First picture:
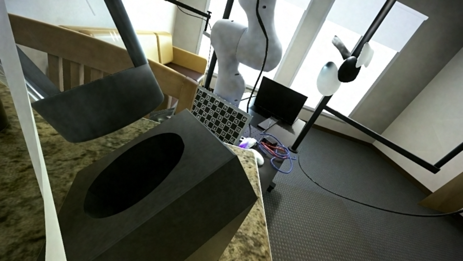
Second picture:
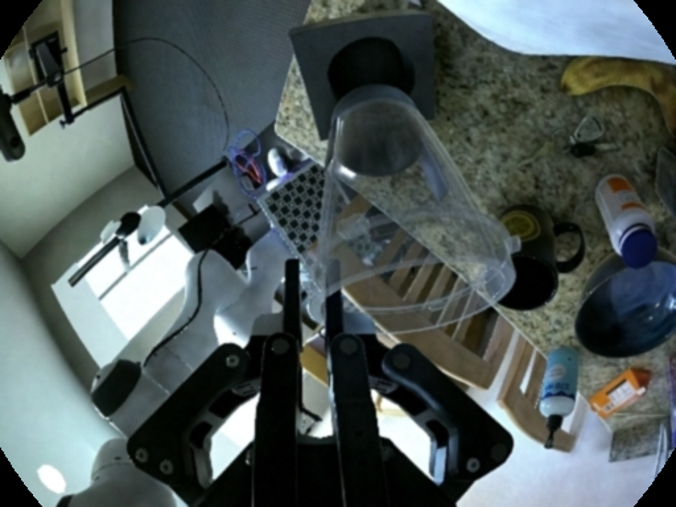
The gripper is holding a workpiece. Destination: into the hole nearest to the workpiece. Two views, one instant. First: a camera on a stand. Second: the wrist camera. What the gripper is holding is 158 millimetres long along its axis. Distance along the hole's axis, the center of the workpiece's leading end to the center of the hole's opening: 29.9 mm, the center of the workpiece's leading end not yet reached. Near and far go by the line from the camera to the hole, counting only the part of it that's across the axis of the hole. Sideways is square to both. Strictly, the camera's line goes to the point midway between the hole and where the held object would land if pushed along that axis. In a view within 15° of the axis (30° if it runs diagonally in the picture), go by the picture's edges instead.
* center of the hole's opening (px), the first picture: (136,166)
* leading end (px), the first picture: (121,116)
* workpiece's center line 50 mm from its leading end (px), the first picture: (75,50)
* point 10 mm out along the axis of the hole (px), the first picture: (127,157)
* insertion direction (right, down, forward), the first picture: [0.35, 0.76, 0.55]
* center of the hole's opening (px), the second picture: (372,77)
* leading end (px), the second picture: (375,121)
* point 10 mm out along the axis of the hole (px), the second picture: (375,81)
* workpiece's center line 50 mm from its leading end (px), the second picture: (384,158)
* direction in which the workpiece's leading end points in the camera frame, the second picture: [-0.03, -0.86, 0.52]
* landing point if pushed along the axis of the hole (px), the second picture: (367,107)
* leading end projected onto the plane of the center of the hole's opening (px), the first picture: (145,143)

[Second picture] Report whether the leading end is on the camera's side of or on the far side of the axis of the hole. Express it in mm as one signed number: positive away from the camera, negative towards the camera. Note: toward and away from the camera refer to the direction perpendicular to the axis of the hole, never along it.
23.6

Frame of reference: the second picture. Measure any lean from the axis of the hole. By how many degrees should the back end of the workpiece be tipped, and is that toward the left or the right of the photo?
6°, toward the right.

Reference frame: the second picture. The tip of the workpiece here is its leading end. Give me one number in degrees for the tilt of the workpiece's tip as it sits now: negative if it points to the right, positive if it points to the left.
-6°
